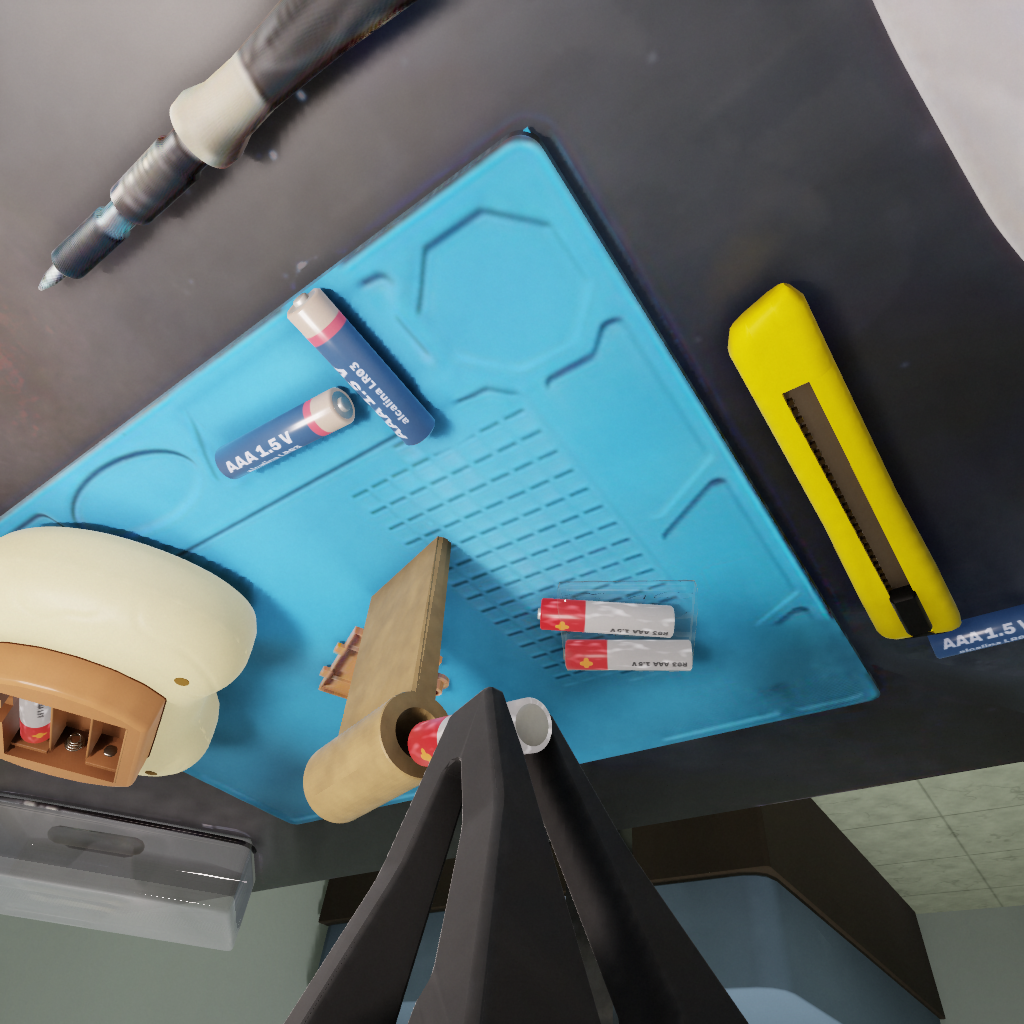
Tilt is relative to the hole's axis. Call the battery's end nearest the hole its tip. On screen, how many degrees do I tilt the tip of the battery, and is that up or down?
9.4°, down
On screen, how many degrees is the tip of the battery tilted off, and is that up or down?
9.4°, up
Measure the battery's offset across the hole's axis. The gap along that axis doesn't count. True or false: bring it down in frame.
False
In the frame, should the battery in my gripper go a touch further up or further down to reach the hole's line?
up
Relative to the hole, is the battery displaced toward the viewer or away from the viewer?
Toward the viewer
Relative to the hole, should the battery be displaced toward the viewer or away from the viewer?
Away from the viewer
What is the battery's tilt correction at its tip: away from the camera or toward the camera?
The tip needs 9.8° toward the camera.
